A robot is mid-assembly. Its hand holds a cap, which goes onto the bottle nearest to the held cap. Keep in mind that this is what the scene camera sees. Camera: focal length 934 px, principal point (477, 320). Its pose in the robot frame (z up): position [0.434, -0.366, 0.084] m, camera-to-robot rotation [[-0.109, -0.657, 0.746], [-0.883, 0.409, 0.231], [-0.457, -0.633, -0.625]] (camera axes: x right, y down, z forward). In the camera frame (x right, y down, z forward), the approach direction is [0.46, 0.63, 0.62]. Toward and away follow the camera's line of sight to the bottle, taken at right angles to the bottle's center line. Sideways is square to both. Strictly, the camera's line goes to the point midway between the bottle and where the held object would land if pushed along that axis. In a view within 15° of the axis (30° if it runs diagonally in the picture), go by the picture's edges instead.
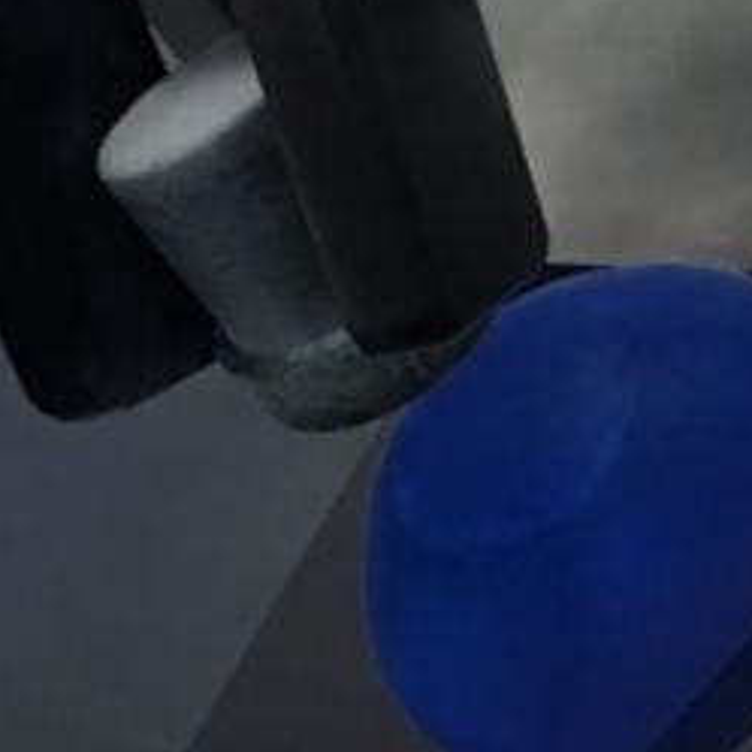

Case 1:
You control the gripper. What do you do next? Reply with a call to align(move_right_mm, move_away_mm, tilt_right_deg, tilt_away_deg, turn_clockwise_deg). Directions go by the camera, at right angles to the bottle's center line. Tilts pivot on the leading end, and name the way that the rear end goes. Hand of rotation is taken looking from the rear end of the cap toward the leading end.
align(7.7, -5.4, -1, -3, 0)
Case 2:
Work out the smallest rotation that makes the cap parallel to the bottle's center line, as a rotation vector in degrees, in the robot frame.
[0, -3, 0]
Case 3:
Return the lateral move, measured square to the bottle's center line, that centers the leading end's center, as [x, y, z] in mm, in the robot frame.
[-2.5, -9.0, 0.0]
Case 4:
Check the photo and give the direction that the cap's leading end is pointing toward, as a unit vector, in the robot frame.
[-0.06, 0.00, -1.00]
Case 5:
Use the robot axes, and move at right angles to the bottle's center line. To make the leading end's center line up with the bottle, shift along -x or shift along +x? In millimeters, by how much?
-x, 3 mm
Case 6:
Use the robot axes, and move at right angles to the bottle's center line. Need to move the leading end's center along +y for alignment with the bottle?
no
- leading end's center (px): (382, 318)
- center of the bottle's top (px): (520, 356)
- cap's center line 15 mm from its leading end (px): (282, 189)
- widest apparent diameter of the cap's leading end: 293 px
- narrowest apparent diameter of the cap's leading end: 155 px
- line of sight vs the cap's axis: 58.1°
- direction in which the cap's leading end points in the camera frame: [0.46, 0.67, 0.58]
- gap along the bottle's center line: 9 mm
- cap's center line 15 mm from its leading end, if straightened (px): (281, 195)
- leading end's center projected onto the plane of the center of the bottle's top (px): (430, 376)
